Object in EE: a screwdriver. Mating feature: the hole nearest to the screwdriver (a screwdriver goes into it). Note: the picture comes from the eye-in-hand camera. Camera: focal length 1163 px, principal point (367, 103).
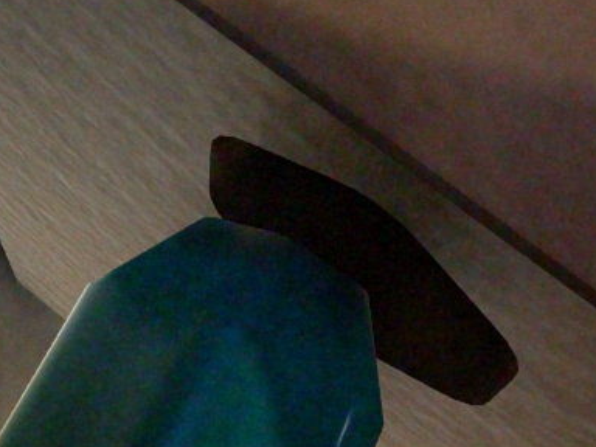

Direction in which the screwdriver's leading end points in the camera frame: [0.40, -0.81, 0.42]
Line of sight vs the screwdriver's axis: 73 degrees
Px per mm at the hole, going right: 15.5
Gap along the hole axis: 2 mm
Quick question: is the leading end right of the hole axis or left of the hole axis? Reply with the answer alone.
Left
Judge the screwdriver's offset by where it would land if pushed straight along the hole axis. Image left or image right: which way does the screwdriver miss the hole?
Image left
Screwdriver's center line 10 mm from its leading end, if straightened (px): (186, 377)
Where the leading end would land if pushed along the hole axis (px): (303, 236)
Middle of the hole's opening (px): (351, 277)
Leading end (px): (289, 254)
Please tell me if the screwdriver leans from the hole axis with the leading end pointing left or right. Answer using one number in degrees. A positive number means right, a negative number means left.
-13
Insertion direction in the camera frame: [0.59, -0.68, 0.43]
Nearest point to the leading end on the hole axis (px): (337, 295)
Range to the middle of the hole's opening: 7.6 cm
